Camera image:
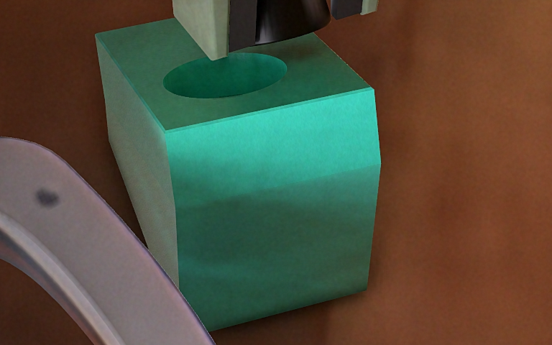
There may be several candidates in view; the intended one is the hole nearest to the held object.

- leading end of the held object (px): x=277, y=32
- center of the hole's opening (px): x=224, y=74
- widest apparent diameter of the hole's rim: 125 px
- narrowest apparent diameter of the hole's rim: 43 px
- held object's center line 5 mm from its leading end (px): x=273, y=13
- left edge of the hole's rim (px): x=162, y=82
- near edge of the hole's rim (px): x=226, y=97
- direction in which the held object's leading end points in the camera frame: [0.21, 0.95, 0.23]
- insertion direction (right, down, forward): [0.11, 0.91, 0.40]
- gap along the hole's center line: 7 mm
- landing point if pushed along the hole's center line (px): x=280, y=58
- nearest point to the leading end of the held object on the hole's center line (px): x=221, y=48
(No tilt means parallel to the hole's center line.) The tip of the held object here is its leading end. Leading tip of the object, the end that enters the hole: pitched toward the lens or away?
Toward the lens
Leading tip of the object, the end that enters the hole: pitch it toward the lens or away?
Away
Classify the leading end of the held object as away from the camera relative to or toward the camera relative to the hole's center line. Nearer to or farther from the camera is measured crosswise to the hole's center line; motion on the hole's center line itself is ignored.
away
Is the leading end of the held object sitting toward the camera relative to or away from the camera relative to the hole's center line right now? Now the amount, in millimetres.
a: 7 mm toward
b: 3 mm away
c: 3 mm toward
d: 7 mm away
d
